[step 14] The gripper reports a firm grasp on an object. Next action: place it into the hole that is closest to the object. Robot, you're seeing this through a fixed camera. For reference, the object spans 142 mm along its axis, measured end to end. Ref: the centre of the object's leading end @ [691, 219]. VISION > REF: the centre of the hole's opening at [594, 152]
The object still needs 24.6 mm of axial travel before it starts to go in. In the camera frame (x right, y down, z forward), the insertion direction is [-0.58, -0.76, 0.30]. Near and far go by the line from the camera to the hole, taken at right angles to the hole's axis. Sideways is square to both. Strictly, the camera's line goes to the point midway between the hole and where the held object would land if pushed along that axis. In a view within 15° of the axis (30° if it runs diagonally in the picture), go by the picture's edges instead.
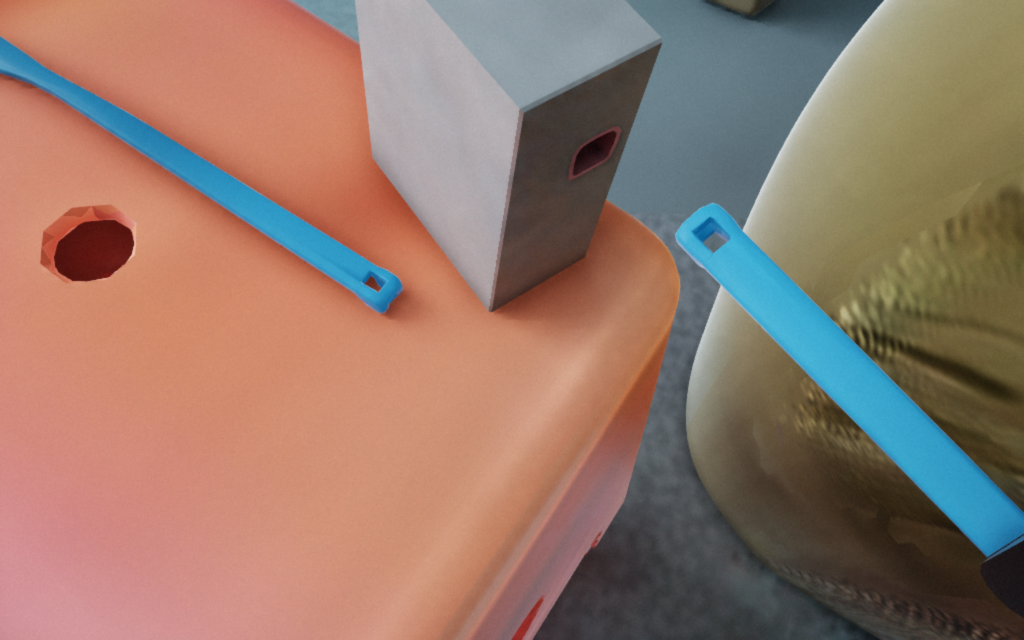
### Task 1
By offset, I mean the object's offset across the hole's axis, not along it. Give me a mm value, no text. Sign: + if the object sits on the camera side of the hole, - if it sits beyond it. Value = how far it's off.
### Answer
10.6
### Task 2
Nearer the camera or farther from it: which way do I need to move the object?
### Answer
Farther from it.
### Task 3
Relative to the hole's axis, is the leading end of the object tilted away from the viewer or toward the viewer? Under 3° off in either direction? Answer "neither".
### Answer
away
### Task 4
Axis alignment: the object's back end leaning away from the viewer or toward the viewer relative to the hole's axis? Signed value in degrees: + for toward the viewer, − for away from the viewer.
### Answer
7
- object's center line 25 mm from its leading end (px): [802, 332]
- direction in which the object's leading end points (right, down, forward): [-0.55, -0.72, 0.42]
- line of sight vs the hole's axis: 67°
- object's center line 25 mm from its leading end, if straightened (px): [799, 338]
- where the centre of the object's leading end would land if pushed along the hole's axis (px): [597, 115]
